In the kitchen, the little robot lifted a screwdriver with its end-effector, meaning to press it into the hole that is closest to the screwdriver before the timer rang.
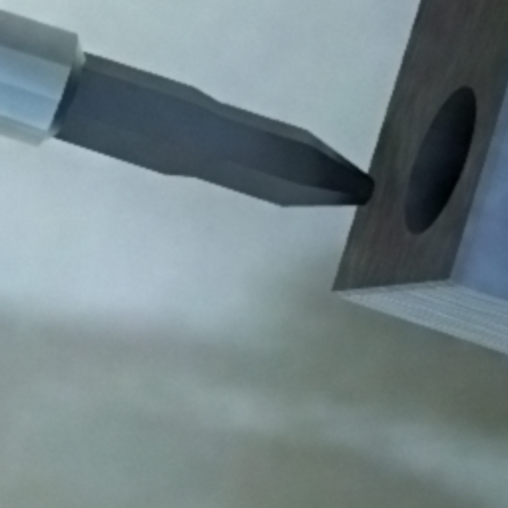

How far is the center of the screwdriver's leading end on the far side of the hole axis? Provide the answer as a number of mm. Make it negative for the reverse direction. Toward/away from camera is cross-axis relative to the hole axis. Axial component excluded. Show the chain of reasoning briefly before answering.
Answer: Leading end at (369, 192), hole at (439, 160)
Gap along the axis ≈ 1.4 mm
Pushed straight in, it lands at (389, 198)
Its miss has a component of 33.6 px to the far side
Scale that way ≈ 4.34 px/mm
Offset = 33.6 / 4.34 = 7.7 mm
Answer: 7.7
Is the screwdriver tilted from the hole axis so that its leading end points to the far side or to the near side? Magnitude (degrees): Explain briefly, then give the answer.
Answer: Leading end at (369, 192)
20 mm back along its center line: (79, 97)
If it were straight, that would be at (78, 99)
The difference has a component of 0.1 px to the near side
At about 1.68 px/mm, that's 0.1 / 1.68 = 0.1 mm
Its tail end leans asin(0.1 / 20) = 0° that way
Answer: 0°
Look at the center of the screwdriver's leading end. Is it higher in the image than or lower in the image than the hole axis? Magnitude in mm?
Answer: 3.5 mm lower
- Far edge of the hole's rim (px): (417, 154)
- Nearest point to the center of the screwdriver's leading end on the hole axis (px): (417, 153)
